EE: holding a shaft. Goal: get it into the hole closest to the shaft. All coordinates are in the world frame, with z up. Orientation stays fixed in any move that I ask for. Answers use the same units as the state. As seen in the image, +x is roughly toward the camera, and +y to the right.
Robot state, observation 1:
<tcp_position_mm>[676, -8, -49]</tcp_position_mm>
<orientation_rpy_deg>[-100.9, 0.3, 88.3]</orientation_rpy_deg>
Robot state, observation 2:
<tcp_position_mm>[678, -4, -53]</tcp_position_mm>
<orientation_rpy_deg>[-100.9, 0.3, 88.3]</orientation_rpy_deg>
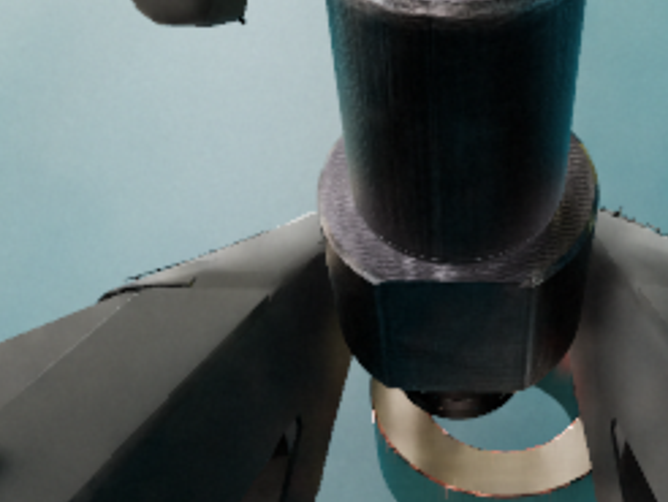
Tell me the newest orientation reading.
[-100.9, 0.3, 88.3]
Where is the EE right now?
[678, -4, -53]
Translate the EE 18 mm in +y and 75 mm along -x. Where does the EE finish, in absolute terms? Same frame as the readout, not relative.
[603, 14, -53]
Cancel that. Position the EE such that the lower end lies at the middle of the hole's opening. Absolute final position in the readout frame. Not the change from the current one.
[678, 0, -55]
